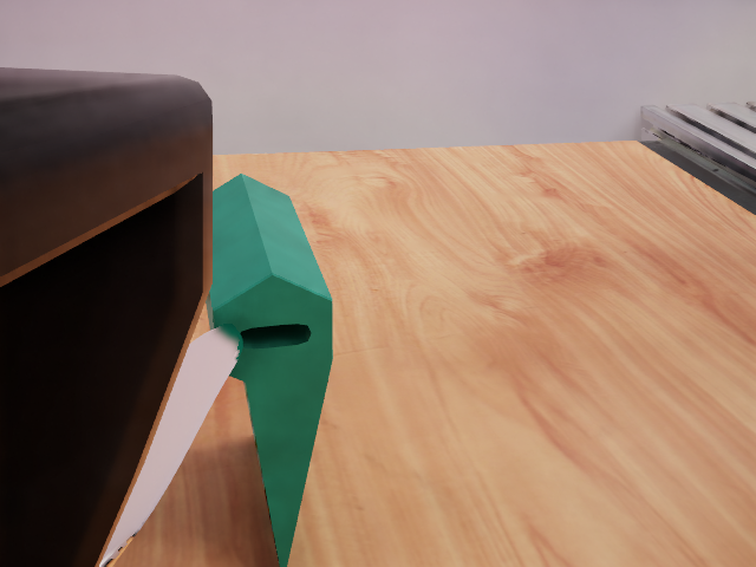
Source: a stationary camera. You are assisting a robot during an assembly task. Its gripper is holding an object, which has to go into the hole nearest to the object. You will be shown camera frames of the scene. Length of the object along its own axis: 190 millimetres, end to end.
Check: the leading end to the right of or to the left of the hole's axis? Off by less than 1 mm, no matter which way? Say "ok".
left
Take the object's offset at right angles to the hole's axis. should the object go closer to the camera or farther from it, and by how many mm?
farther from the camera, 5.7 mm
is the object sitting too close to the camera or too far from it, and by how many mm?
too close to the camera, 5.7 mm
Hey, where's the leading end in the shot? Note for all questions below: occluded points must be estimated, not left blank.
(228, 325)
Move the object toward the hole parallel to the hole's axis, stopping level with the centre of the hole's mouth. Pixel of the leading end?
(227, 321)
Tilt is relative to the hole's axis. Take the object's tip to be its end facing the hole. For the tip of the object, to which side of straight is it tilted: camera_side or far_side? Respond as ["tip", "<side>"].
["tip", "far_side"]
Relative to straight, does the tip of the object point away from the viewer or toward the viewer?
away
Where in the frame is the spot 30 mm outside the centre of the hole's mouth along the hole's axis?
(296, 415)
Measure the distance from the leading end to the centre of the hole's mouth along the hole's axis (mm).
1.8
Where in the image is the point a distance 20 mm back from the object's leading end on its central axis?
(204, 362)
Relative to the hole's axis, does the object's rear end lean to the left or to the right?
left
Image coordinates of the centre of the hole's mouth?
(274, 336)
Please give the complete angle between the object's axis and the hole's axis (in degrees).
18.9
